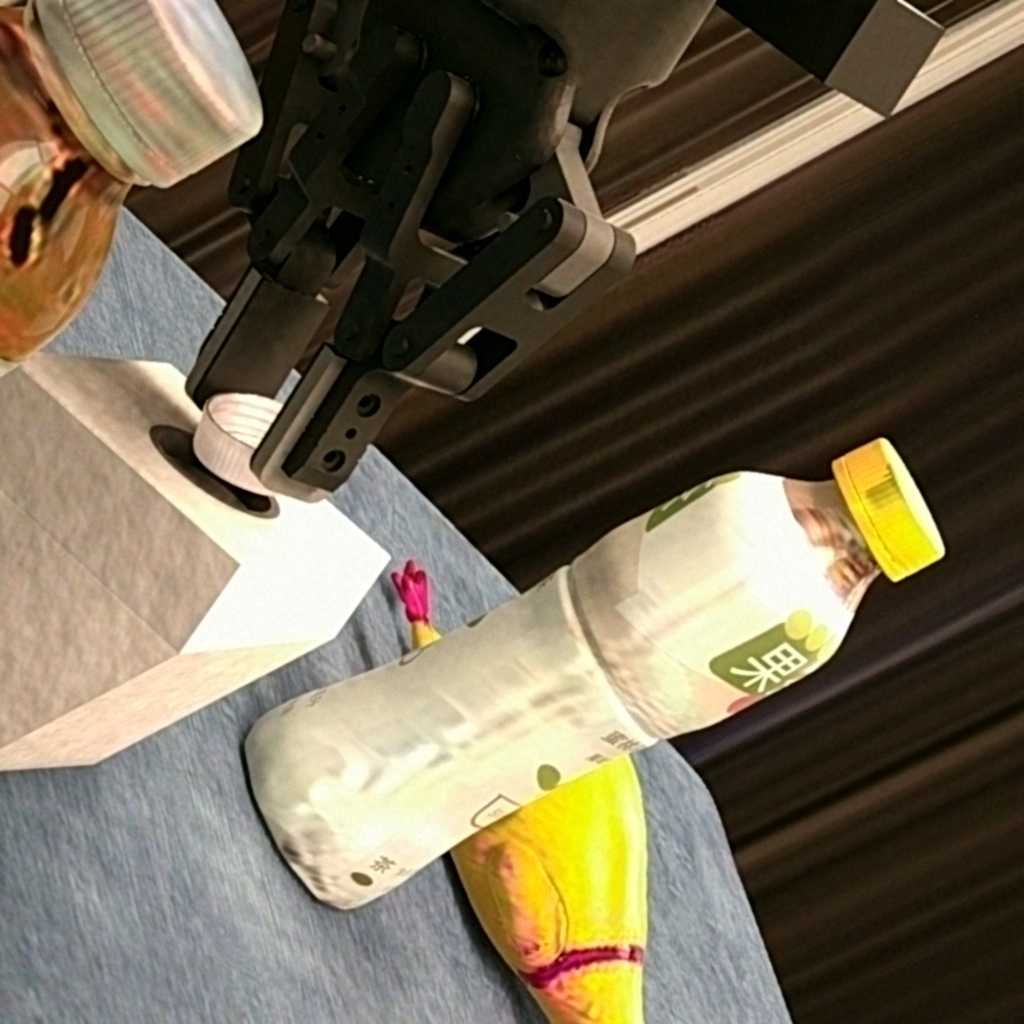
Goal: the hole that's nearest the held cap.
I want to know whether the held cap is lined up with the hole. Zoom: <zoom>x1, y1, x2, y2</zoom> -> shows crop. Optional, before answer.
<zoom>110, 310, 380, 580</zoom>
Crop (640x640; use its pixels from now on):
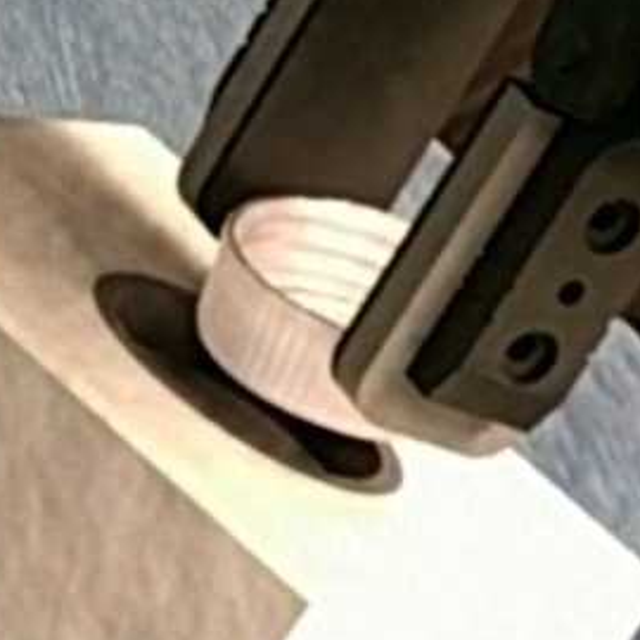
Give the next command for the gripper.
Swing the held cap's tail end 13 degrees right and 9 degrees away from the camera, pivoting on its leading end. Shift the held cap 6.9 mm left and 0.6 mm toward the camera. Then push it straight in.
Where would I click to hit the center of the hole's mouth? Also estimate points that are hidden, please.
(249, 382)
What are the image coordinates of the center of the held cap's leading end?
(340, 368)
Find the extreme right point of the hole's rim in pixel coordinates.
(381, 471)
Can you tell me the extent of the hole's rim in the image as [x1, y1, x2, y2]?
[114, 286, 382, 480]
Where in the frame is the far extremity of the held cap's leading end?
(371, 314)
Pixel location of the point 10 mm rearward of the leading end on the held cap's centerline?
(371, 286)
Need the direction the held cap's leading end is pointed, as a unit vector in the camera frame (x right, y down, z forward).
[-0.36, 0.85, 0.39]
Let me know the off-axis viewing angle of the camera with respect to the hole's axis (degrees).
73 degrees
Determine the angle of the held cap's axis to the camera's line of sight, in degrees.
66 degrees
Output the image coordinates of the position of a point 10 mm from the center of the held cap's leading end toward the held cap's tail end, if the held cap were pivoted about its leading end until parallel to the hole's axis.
(393, 292)
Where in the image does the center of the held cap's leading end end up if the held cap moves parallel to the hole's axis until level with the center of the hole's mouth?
(305, 419)
